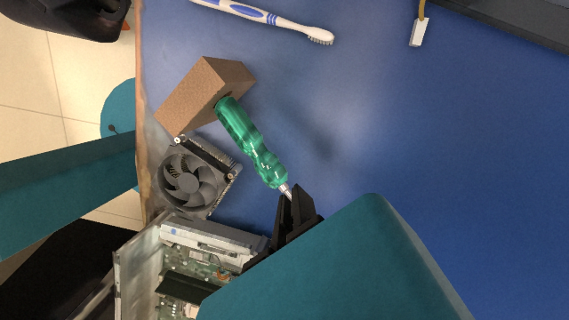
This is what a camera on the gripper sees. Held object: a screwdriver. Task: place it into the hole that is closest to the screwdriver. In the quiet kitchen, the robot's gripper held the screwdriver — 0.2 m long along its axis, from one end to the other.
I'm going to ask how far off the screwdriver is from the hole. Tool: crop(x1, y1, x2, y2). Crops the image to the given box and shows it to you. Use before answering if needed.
crop(180, 70, 300, 190)
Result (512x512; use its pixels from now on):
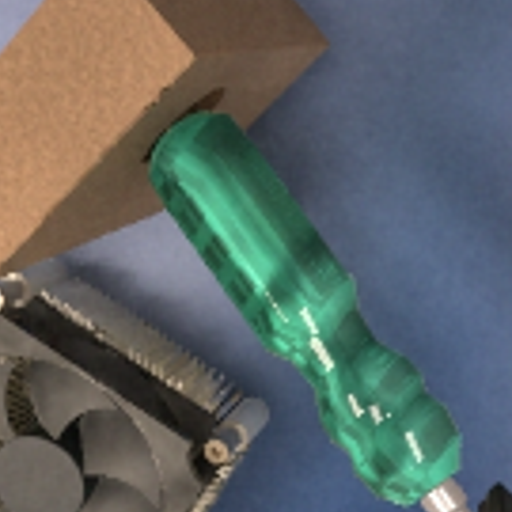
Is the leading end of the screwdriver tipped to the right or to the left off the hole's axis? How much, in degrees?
4° right
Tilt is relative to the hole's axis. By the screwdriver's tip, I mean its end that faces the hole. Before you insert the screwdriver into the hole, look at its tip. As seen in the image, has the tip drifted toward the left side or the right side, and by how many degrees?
The right side, 4 degrees
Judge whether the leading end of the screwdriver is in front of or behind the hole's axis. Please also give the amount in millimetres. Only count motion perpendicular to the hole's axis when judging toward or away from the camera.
Hard to tell from this view: probably between 4.0 mm in front and 12.0 mm behind. A closer look or another angle would help.
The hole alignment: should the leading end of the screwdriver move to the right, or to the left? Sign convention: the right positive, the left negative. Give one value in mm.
2.4
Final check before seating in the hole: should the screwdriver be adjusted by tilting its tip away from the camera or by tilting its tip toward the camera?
It should be adjusted by tilting its tip 14° toward the camera.
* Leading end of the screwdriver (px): [180, 137]
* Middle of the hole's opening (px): [184, 125]
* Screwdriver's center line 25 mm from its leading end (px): [245, 223]
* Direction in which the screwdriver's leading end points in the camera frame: [-0.60, -0.79, 0.08]
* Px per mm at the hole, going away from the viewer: 1.0
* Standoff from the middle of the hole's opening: 1.9 mm
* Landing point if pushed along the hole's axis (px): [174, 130]
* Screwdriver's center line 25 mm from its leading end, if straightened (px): [255, 223]
